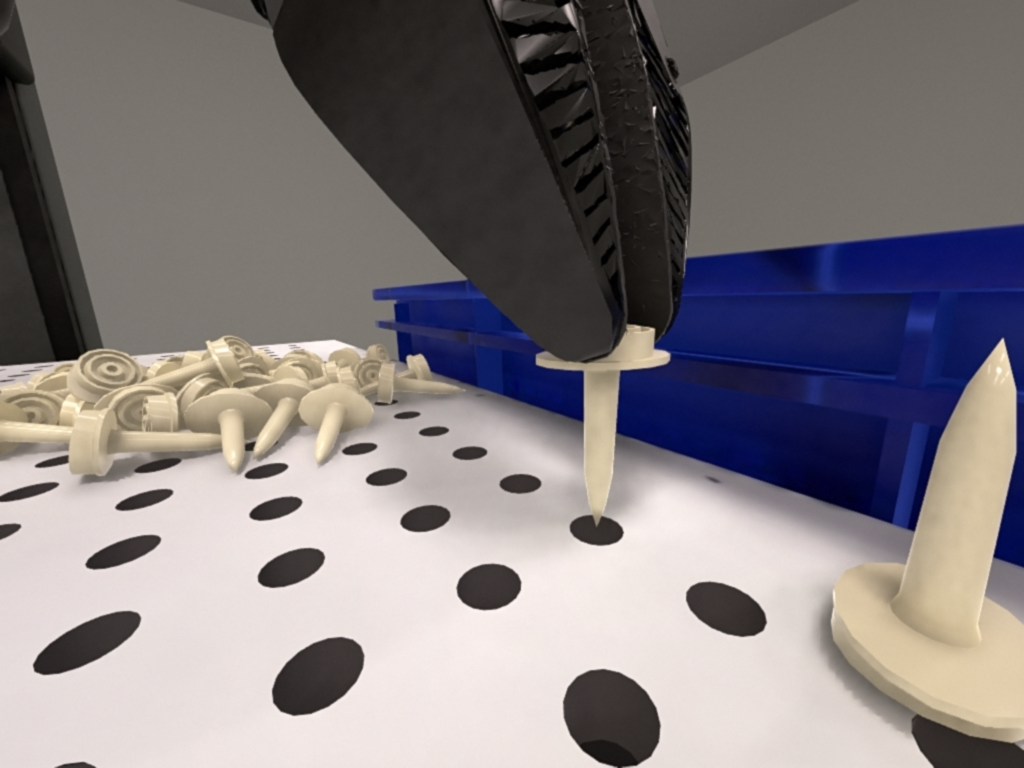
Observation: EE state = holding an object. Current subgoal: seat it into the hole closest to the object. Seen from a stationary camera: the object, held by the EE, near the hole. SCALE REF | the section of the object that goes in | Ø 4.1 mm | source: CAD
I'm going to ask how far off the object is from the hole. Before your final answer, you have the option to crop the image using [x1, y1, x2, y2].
[470, 360, 700, 590]
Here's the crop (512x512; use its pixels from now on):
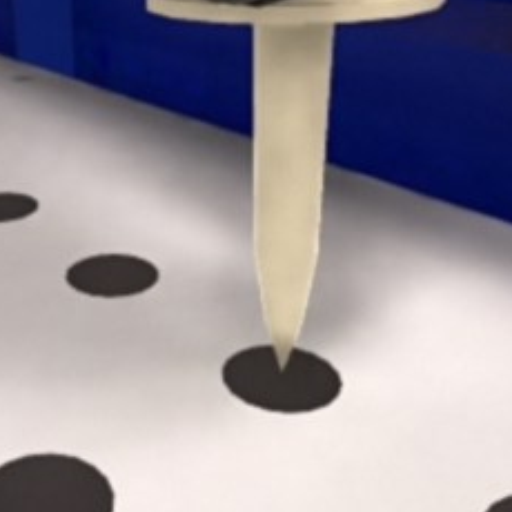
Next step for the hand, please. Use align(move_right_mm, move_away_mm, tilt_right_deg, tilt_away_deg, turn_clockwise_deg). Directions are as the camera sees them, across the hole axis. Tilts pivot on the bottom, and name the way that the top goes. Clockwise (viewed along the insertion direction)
align(-0.1, -0.1, 0, 0, 0)
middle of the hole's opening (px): [281, 377]
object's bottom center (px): [282, 372]
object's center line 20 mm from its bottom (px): [289, 153]
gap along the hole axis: 0.4 mm
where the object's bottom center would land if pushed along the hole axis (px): [281, 376]
